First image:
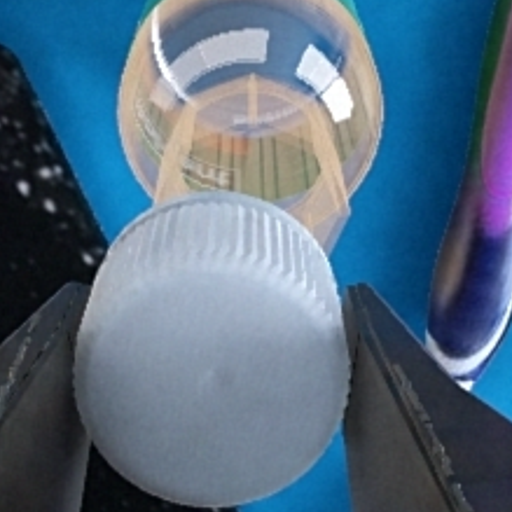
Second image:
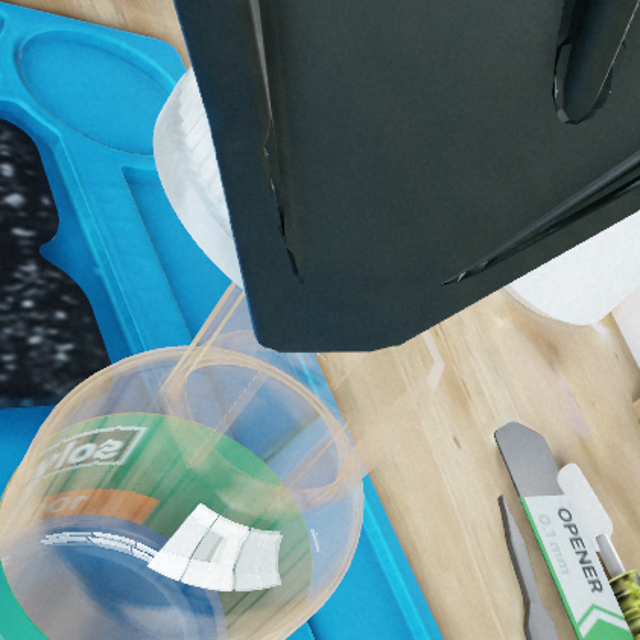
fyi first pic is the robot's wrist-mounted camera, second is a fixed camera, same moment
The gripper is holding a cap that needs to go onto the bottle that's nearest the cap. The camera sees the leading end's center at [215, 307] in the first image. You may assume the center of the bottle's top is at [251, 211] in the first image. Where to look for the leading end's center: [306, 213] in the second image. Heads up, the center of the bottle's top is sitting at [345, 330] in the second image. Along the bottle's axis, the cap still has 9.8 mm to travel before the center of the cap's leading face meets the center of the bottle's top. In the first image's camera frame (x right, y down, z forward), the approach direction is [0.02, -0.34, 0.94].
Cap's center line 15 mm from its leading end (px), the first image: [212, 356]
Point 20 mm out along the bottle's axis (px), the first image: [251, 279]
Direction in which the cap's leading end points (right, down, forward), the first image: [0.03, -0.23, 0.97]
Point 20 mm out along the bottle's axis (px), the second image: [439, 215]
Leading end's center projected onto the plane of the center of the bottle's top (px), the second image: [266, 271]
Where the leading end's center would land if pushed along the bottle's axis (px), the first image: [217, 273]
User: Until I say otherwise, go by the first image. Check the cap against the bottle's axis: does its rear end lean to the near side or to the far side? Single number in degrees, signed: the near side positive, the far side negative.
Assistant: +6
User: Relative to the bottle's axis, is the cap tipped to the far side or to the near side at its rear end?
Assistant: Near side
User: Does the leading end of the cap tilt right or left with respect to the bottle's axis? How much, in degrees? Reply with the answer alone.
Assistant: 0 degrees
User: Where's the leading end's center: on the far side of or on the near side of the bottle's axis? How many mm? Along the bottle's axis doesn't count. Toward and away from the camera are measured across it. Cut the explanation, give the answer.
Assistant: Far side, 9.3 mm
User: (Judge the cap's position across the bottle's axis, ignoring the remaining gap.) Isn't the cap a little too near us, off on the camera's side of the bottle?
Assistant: No
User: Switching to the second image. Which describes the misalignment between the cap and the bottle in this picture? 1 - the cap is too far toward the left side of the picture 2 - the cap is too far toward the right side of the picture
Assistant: 1
